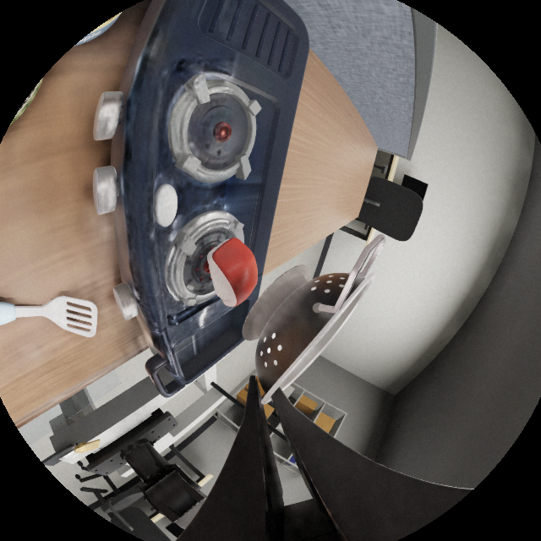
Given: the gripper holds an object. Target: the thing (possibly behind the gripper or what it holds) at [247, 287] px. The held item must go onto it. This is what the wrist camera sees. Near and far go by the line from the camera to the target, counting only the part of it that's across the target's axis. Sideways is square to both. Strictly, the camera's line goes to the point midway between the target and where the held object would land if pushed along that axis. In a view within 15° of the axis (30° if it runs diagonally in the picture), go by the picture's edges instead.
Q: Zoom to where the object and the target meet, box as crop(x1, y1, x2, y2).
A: crop(210, 210, 370, 370)
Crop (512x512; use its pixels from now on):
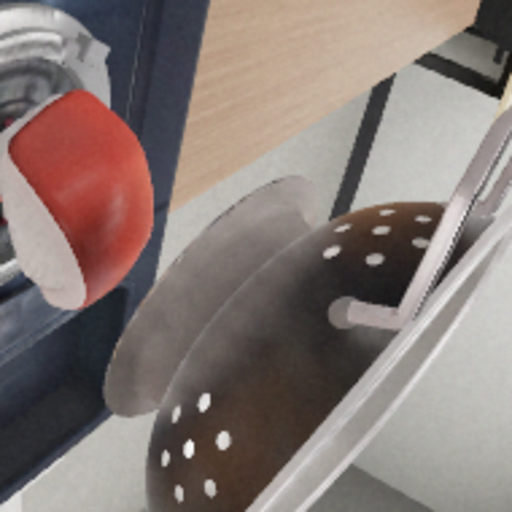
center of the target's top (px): (119, 247)
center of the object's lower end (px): (218, 302)
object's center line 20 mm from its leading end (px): (293, 366)
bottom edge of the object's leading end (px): (122, 413)
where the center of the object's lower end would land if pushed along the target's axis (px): (107, 234)
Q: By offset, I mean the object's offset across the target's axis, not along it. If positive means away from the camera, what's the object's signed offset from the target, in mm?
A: -8 mm
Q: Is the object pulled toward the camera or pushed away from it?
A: pulled
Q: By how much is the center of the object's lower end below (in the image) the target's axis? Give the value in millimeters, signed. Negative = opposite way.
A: -1
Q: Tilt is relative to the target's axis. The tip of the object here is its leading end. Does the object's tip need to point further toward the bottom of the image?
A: Yes
